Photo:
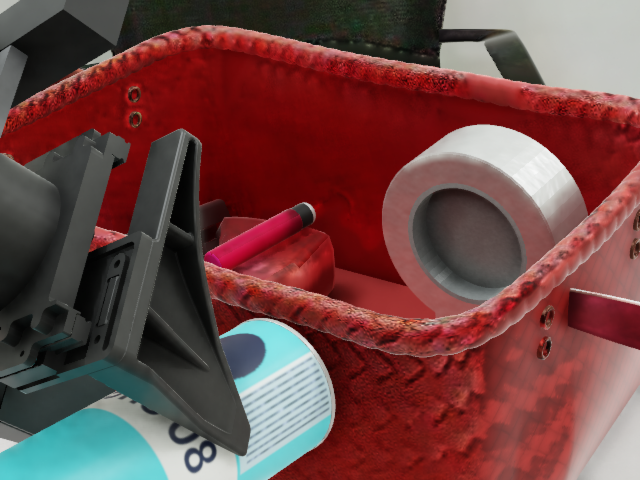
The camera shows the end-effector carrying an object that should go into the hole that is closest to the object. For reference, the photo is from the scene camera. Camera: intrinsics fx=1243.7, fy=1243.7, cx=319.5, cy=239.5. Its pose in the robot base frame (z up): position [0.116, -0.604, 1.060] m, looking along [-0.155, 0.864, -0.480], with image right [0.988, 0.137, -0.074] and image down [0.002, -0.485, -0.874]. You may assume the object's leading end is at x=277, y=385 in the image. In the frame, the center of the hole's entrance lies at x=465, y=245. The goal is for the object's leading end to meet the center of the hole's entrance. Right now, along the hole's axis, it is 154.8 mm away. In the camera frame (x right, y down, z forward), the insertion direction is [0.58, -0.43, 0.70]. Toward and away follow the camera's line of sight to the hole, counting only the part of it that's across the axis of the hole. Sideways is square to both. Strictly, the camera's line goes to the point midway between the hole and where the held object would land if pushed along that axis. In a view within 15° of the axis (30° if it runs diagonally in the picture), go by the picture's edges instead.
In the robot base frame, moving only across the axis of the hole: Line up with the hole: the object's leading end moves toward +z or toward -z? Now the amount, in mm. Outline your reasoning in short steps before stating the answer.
Move toward the bottom of the picture ≈ 8.1 mm, along [0.66, -0.34, -0.67]
Move further from the camera ≈ -1.2 mm, along [-0.60, 0.31, -0.74]
z: 8.1 × -0.67 + -1.2 × -0.74 = -4.5 mm
Answer: -z, 4.5 mm
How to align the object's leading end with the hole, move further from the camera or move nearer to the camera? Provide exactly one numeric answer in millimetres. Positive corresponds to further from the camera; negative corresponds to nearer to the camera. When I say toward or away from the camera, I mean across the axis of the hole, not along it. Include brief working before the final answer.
Leading end at x=277, y=385, hole at x=465, y=245
Gap along the axis ≈ 154.8 mm
Pushed straight in, it lands at x=454, y=234
Its miss has a component of 1.7 px further from the camera
Scale that way ≈ 1.45 px/mm
Offset = 1.7 / 1.45 = 1.2 mm
Answer: -1.2
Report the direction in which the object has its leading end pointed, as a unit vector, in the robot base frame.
[0.47, 0.87, -0.15]
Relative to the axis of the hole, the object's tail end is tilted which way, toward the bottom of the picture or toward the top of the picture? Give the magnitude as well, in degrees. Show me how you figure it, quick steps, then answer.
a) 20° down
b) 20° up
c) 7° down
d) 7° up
Leading end at x=277, y=385
50 mm back along its center line: x=201, y=432
If it were straight, that would be at x=204, y=448
The difference has a component of 14.1 px toward the top of the picture
At about 2.45 px/mm, that's 14.1 / 2.45 = 5.8 mm
Its tail end leans asin(5.8 / 50) = 7° that way, so its leading end points toward the bottom of the picture
Answer: d
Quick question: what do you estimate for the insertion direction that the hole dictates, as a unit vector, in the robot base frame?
[0.46, 0.89, 0.00]
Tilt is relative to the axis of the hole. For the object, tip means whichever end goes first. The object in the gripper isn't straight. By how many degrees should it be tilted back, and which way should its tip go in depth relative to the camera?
6°, tip toward the camera
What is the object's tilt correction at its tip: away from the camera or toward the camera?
The tip needs 6° toward the camera.
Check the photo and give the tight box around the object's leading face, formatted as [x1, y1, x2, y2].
[222, 317, 335, 451]
